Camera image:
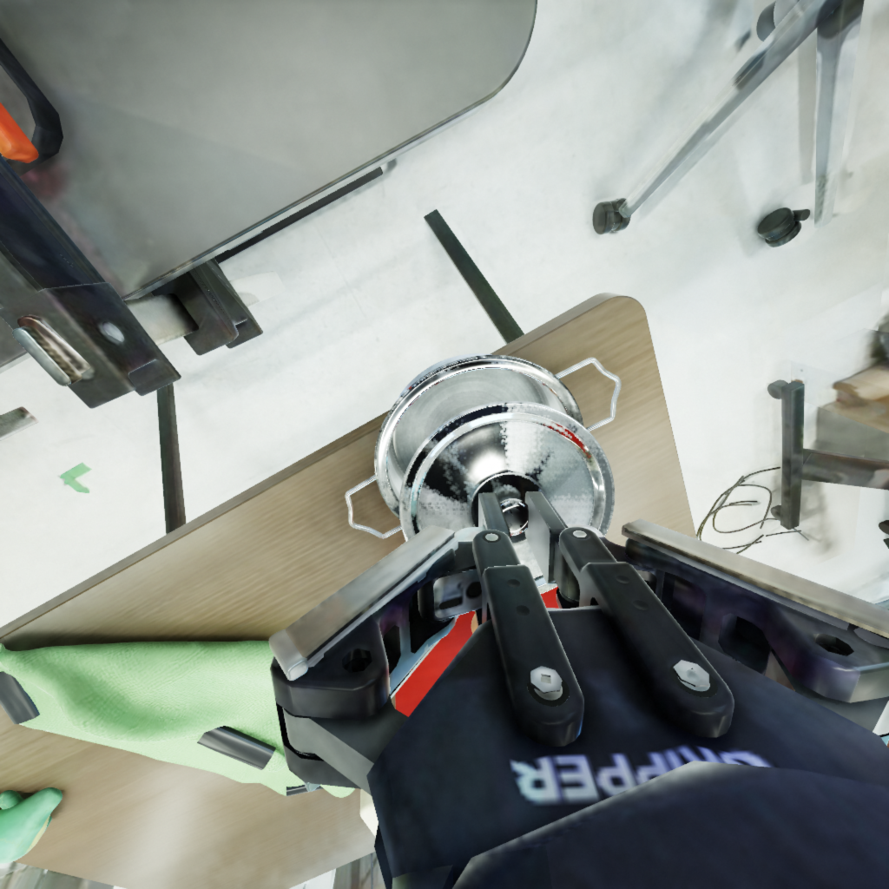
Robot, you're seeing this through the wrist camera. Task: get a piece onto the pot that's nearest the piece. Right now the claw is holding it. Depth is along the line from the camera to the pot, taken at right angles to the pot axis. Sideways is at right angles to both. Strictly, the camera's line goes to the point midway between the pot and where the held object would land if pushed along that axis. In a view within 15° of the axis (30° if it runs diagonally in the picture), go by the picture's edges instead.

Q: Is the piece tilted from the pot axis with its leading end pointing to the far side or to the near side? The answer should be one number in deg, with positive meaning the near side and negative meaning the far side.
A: -14

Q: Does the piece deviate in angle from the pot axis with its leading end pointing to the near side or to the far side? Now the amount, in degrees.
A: Far side, 14°

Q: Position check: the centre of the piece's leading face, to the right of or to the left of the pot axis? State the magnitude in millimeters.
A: Right, 0.9 mm

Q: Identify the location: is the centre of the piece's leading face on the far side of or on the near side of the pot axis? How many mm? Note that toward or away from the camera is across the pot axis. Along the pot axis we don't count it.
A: Far side, 17.6 mm

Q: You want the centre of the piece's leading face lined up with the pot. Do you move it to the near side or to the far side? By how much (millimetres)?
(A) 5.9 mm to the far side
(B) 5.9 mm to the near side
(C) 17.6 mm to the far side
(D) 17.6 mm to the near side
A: D

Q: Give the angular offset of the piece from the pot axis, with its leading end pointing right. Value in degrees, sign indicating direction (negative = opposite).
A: +1
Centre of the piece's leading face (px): (506, 506)
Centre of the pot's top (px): (483, 462)
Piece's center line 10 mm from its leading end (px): (511, 516)
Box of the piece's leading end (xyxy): [399, 400, 612, 597]
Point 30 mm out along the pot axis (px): (501, 499)
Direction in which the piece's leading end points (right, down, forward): [-0.04, -0.27, 0.96]
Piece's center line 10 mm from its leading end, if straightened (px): (513, 520)
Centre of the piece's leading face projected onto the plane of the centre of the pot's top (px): (497, 488)
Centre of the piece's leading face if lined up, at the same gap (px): (491, 479)
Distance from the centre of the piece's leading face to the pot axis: 17.6 mm
